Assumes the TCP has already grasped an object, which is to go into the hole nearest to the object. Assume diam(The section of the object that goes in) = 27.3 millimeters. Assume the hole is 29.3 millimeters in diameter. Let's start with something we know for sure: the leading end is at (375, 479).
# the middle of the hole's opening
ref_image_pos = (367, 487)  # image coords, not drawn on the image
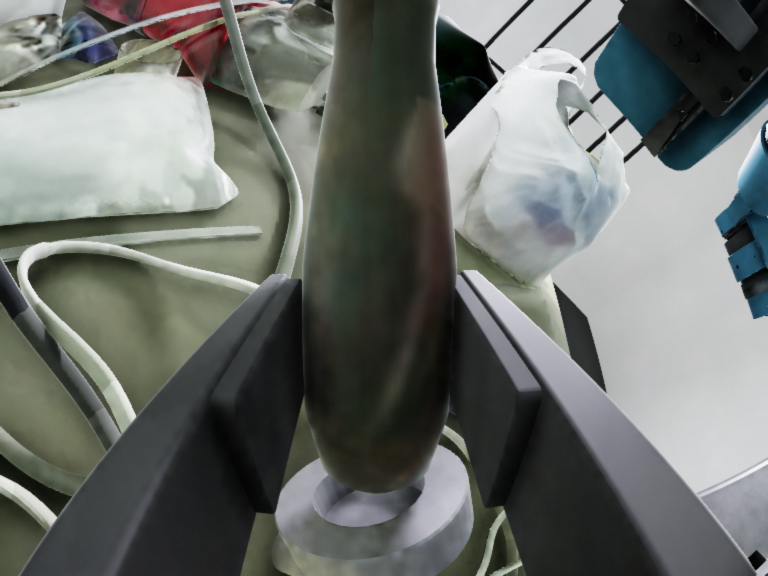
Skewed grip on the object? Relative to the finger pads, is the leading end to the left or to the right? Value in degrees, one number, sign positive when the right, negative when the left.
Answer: -2.3
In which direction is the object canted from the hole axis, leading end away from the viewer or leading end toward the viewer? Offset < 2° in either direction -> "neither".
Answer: Away
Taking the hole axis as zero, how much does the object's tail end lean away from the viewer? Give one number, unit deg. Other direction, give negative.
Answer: -5.5
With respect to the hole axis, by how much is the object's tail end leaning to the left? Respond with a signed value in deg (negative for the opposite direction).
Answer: -13.1
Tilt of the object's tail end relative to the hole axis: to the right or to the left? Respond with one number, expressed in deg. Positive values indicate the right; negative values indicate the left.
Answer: 13.1
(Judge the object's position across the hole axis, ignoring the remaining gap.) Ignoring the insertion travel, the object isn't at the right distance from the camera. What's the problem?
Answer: It's too close to the camera.
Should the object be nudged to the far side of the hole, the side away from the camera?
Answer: Yes
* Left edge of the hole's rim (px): (312, 501)
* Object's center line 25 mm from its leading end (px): (377, 393)
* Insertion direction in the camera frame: [0.22, 0.97, 0.09]
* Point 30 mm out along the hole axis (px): (336, 384)
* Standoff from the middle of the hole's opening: 2.5 mm
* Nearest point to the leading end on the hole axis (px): (365, 480)
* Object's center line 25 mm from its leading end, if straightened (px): (350, 393)
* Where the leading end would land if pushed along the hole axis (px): (377, 487)
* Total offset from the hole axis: 2.6 mm
